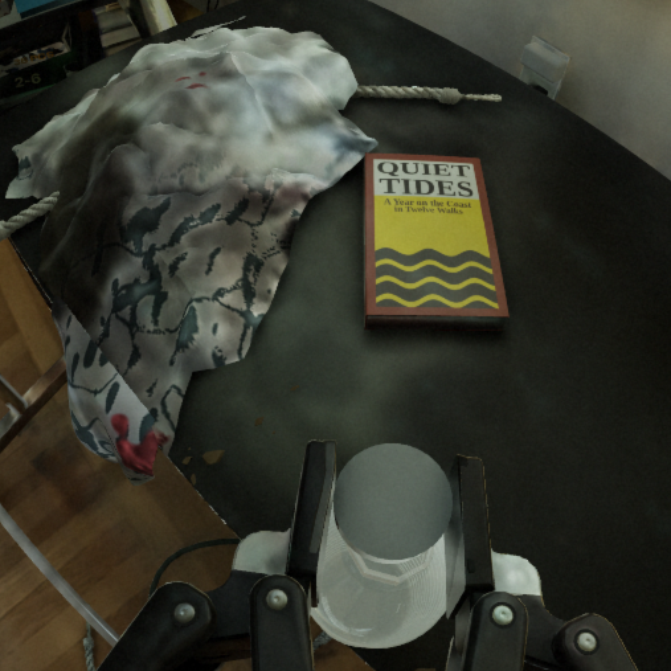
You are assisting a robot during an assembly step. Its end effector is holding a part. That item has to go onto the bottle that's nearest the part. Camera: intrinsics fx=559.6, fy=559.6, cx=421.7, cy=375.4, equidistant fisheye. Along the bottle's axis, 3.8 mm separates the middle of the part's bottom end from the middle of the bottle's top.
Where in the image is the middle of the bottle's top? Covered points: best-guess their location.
x=392, y=537
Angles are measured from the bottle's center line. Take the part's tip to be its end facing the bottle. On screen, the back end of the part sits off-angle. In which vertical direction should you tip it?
Up
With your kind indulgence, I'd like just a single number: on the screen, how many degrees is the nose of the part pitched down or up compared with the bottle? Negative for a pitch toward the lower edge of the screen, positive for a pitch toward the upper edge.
+4°
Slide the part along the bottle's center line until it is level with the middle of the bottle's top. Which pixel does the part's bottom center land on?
x=388, y=512
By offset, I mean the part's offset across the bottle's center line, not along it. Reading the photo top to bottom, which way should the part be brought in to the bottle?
Toward the bottom
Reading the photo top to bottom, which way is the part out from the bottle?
Toward the top
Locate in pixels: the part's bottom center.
x=389, y=508
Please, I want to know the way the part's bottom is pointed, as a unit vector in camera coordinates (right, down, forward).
[-0.14, 0.40, 0.91]
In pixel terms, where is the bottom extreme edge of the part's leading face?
x=388, y=564
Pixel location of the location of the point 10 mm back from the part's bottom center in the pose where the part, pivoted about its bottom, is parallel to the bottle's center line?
x=393, y=499
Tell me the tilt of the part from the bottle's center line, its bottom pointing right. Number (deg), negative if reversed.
0
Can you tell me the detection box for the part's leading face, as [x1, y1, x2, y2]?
[333, 455, 444, 563]
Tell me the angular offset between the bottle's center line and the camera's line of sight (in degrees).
12
